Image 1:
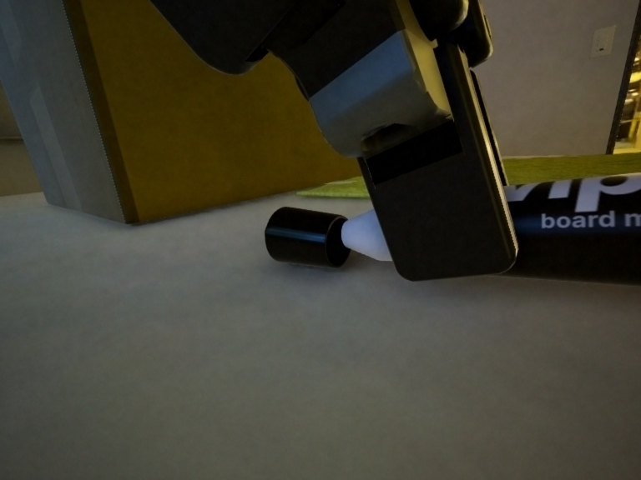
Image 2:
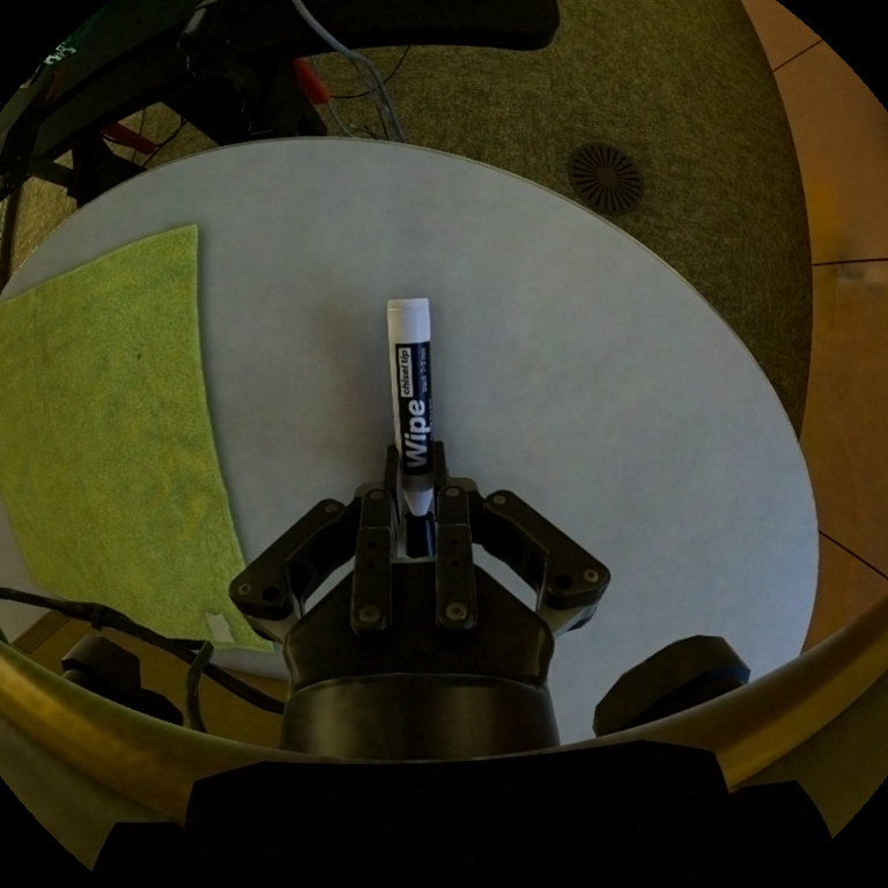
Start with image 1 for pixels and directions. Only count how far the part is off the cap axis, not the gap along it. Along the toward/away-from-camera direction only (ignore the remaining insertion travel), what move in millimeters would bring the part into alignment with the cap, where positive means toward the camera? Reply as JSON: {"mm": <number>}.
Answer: {"mm": -1.7}
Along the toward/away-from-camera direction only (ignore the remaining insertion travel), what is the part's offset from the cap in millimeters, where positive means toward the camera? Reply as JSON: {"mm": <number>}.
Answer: {"mm": 1.7}
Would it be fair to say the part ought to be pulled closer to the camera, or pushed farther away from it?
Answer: pushed
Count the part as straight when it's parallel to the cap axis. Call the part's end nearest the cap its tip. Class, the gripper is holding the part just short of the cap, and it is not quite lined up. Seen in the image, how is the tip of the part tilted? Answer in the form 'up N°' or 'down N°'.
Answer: down 6°
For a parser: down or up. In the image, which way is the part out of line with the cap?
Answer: up
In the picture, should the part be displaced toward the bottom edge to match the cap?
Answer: Yes
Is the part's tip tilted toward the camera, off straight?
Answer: No.
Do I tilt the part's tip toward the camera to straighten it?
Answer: Yes.
